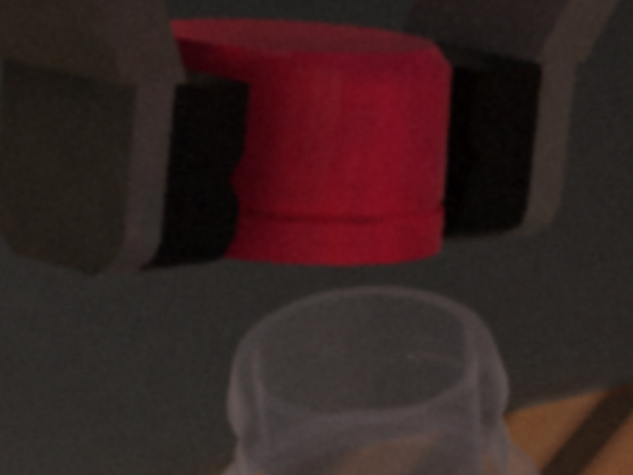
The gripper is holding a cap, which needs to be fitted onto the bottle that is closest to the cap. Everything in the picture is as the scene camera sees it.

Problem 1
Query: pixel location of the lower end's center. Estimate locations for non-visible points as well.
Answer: (279, 236)

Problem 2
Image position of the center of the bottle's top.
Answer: (363, 353)

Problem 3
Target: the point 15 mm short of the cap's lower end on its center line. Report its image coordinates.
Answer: (289, 80)

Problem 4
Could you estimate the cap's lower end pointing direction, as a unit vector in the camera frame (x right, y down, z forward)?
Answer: [-0.06, 0.97, 0.22]

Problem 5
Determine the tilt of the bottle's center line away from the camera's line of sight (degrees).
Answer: 58°

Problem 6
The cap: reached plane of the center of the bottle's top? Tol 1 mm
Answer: No

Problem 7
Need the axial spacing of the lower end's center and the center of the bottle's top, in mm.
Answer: 11.3 mm

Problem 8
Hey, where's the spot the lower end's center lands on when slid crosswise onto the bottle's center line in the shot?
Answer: (355, 252)

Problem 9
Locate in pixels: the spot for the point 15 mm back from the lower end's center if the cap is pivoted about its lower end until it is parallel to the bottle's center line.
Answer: (266, 98)

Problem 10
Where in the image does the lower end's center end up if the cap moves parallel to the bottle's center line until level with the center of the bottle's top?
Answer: (288, 336)

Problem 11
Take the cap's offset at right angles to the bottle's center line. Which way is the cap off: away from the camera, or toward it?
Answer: away

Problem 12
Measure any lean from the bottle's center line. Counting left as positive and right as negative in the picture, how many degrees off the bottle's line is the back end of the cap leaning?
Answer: -9°

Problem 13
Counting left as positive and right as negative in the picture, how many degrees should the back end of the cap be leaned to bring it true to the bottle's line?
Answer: 9°

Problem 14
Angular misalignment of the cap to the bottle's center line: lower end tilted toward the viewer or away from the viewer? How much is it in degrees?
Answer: Toward, 21°

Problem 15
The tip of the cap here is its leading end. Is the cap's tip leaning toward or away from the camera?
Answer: It's leaning toward the camera.
